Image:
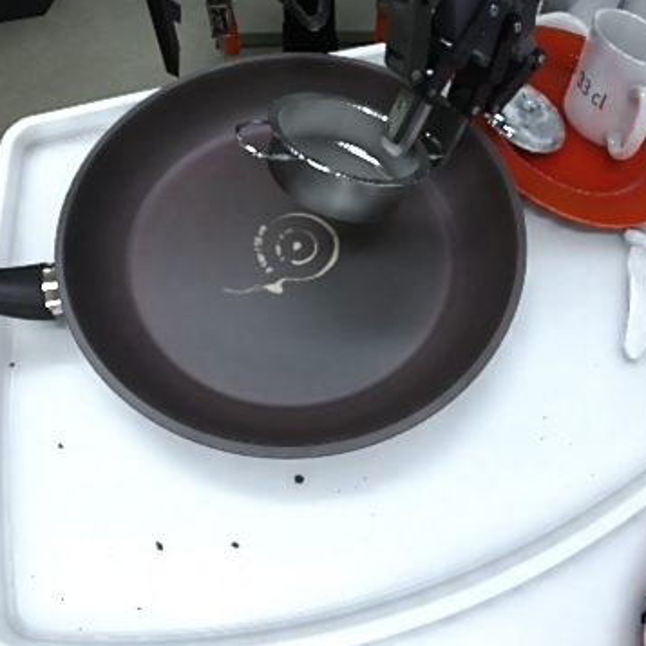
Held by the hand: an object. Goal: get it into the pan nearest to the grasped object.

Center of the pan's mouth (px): (289, 200)
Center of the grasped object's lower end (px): (334, 178)
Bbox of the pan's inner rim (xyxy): [63, 56, 518, 445]
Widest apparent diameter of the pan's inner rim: 456 px
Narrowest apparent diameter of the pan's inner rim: 386 px
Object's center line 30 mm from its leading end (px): (349, 135)
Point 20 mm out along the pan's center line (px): (289, 181)
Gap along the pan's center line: 22 mm
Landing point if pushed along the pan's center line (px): (332, 200)

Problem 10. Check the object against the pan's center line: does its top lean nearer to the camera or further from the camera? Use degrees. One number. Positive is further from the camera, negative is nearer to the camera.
18

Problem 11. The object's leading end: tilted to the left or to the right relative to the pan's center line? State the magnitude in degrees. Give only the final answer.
Left, 15 degrees

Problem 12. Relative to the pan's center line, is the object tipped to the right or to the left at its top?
Right

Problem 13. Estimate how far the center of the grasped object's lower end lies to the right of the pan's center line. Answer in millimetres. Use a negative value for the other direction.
27
